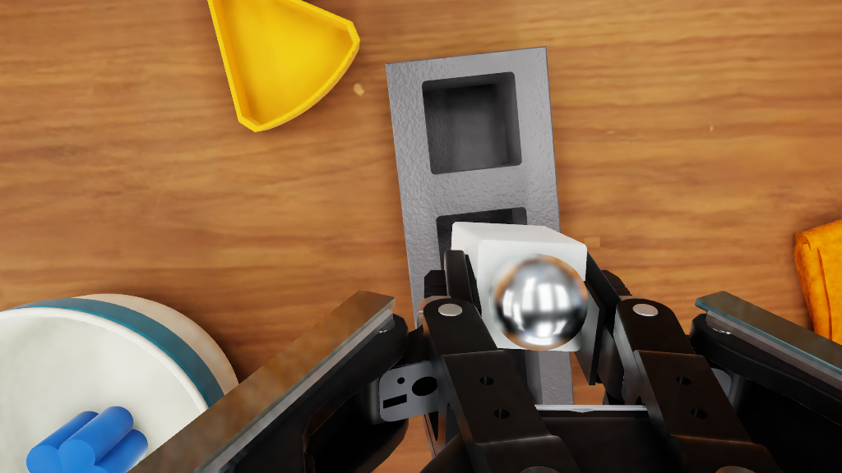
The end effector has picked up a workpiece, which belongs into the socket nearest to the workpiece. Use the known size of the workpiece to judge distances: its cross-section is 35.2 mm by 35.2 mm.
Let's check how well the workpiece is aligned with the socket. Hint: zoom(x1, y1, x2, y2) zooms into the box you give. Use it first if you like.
zoom(390, 130, 680, 420)
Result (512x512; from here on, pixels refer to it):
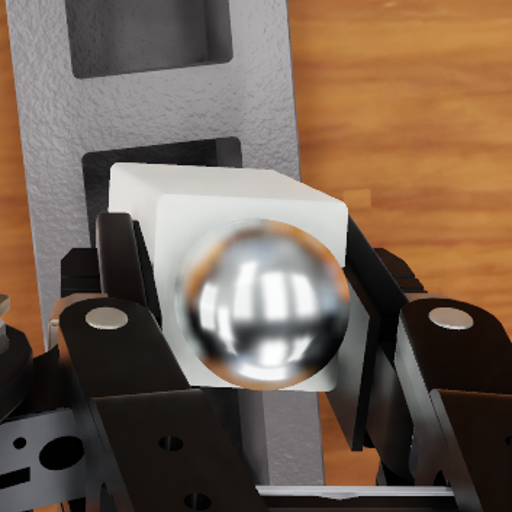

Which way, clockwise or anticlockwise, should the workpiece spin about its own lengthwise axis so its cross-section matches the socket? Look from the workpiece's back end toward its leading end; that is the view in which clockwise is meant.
anticlockwise

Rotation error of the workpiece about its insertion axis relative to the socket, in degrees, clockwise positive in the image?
+9

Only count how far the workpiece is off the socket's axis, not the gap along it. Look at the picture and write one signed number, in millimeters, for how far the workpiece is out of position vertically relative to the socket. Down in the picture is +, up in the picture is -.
+3 mm

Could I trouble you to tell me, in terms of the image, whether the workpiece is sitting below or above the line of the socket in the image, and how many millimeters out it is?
Below, 3 mm

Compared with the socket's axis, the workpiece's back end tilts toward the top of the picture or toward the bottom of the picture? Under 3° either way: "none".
up

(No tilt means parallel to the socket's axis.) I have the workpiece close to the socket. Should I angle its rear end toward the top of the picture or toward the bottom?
Bottom

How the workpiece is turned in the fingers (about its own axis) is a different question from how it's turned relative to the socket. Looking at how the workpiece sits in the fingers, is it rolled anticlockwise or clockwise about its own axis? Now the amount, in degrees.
clockwise, 3°

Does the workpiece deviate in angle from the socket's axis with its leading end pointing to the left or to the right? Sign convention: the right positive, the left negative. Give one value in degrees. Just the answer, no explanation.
1

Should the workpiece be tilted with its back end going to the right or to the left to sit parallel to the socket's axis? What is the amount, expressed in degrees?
right, 1°

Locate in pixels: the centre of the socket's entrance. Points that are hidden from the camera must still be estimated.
[168, 223]

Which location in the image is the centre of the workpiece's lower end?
[190, 249]

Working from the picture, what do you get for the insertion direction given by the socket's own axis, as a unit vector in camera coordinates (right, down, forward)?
[-0.02, -0.13, 0.99]

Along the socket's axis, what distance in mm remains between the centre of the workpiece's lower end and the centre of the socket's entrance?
Can't tell exactly when looking along the axis: roughly 11 to 35 mm. A side view would help.

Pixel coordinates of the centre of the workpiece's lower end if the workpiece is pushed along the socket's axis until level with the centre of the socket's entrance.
[178, 235]

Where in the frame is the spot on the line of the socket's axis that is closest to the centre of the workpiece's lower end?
[179, 236]
